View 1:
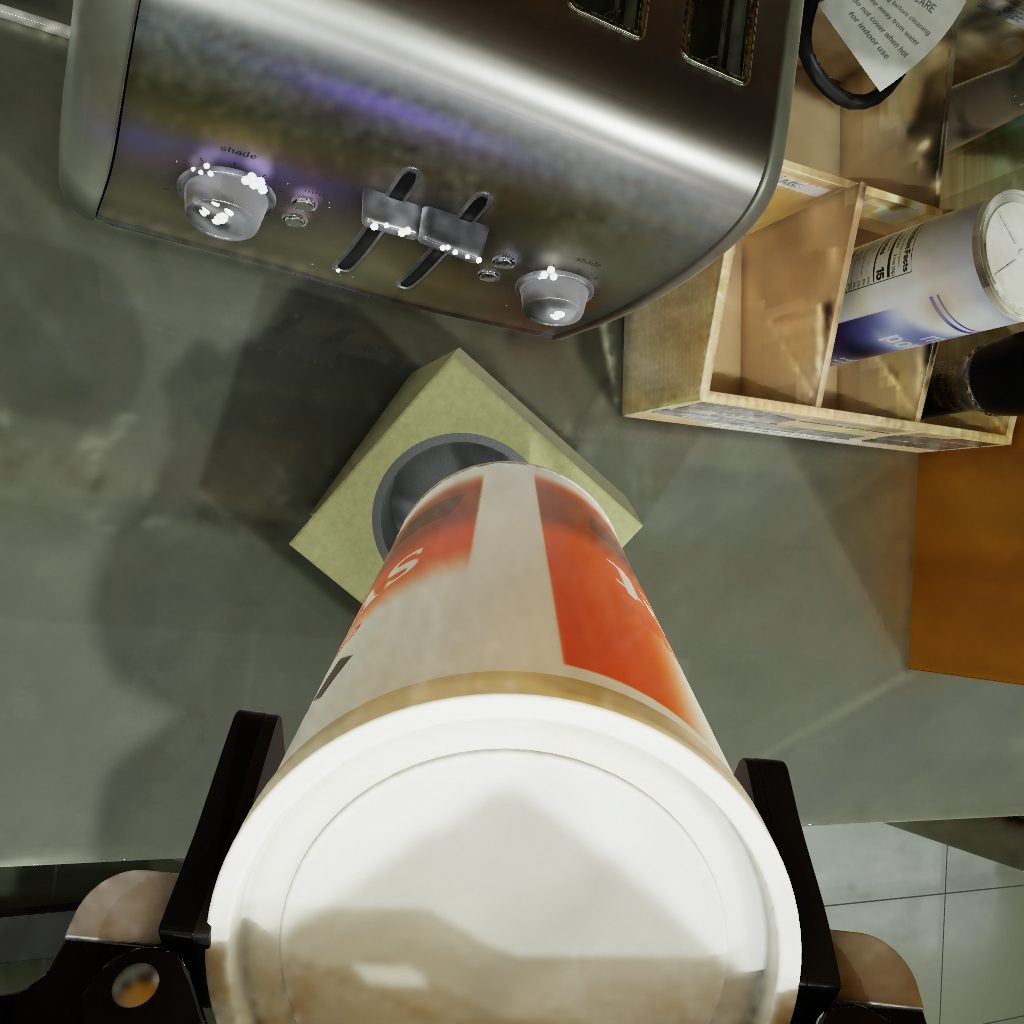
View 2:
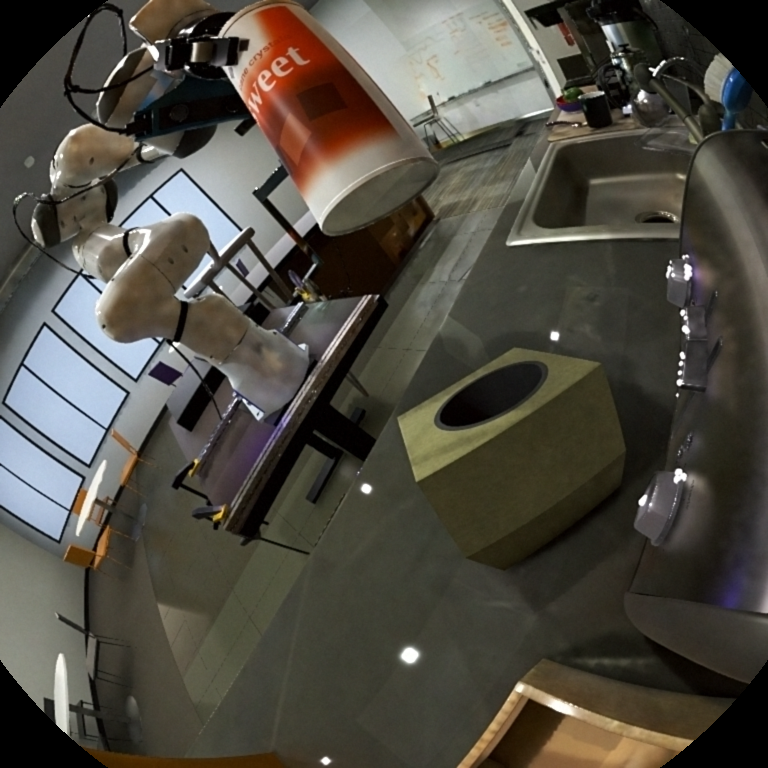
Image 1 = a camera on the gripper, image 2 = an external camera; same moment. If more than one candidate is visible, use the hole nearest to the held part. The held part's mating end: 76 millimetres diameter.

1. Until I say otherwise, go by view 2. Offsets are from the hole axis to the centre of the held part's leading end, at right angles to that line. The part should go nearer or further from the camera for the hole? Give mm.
Further, 28.0 mm.
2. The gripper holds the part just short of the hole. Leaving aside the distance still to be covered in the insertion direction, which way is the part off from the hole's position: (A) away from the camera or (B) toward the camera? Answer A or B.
B
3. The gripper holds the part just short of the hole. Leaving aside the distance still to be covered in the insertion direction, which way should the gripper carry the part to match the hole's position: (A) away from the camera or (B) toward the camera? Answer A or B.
A
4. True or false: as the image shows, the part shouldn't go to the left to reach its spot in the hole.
False
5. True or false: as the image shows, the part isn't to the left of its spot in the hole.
True
